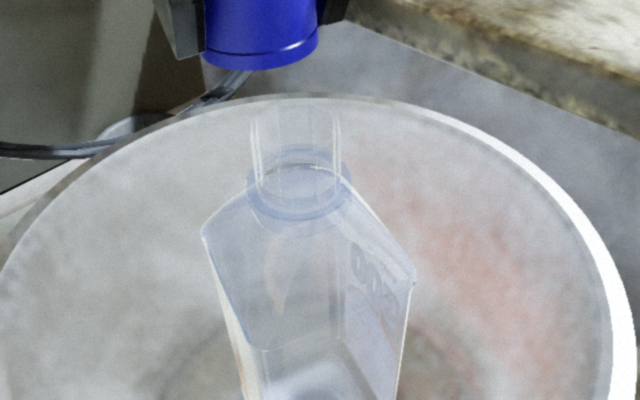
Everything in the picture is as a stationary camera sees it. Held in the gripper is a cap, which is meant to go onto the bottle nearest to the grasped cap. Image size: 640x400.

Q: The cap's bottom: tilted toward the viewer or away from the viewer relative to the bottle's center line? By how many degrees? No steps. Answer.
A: toward, 3 deg
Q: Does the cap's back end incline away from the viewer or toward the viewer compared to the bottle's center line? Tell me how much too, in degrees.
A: away, 3 deg
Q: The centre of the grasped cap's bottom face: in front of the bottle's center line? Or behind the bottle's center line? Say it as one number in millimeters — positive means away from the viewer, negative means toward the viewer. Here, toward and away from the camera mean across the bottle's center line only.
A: 13
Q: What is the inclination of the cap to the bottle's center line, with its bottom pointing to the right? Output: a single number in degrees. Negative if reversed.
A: 1
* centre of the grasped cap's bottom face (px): (259, 43)
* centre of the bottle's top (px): (295, 126)
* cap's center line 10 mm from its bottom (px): (254, 6)
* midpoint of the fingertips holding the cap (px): (268, 20)
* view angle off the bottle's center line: 55 deg
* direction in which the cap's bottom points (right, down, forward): [0.06, 0.76, 0.64]
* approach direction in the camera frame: [0.03, 0.73, 0.68]
